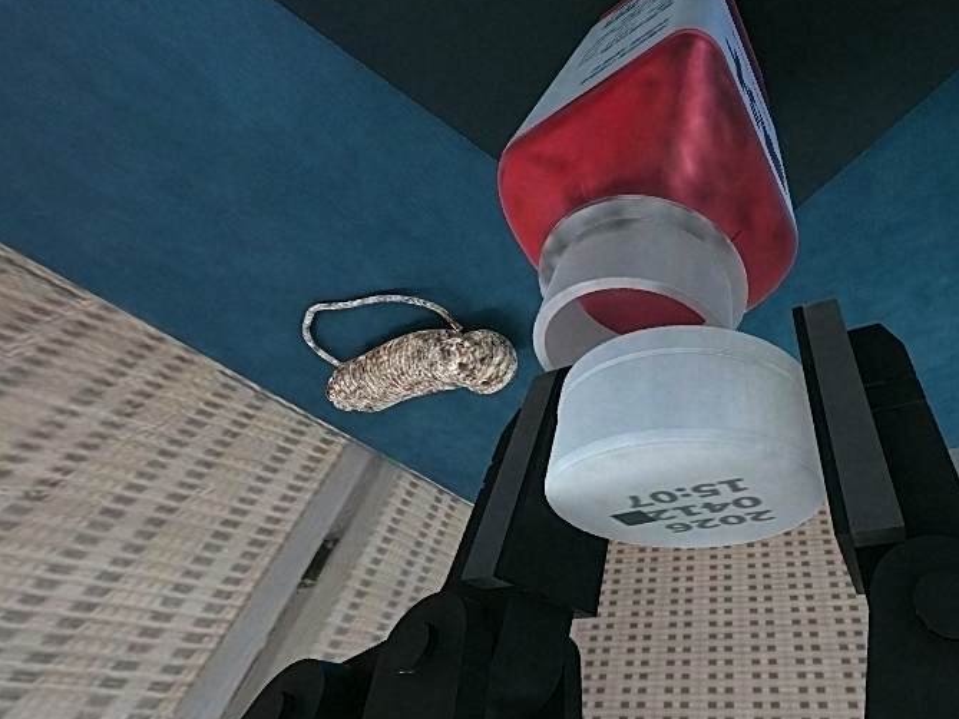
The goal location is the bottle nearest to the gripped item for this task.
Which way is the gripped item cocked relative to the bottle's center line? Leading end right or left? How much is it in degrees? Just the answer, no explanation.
Left, 2°
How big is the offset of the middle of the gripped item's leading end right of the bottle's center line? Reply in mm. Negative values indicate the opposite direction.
9.9
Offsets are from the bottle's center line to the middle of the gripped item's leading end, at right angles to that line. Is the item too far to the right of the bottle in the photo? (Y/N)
Y
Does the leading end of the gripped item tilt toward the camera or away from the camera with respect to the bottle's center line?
Toward
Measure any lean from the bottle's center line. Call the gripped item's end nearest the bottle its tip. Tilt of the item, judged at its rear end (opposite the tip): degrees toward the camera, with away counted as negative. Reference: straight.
-3°
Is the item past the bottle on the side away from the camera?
Yes
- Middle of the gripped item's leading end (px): (689, 409)
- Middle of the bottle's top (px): (635, 359)
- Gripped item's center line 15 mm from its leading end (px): (688, 496)
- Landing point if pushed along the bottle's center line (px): (691, 371)
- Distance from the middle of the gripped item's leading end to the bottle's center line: 10.0 mm
